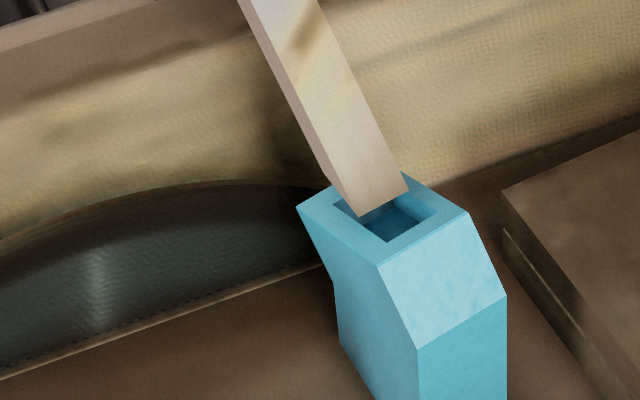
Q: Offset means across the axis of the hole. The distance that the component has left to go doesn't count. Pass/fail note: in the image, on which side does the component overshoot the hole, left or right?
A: Left
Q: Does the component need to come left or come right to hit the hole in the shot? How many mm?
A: Right, 2 mm
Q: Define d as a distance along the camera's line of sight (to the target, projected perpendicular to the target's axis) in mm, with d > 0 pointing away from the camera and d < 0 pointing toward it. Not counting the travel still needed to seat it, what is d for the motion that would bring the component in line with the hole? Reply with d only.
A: -12
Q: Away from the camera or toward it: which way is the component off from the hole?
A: away
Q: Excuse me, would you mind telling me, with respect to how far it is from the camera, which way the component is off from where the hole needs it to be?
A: Too far from the camera
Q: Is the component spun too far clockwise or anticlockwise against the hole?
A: clockwise
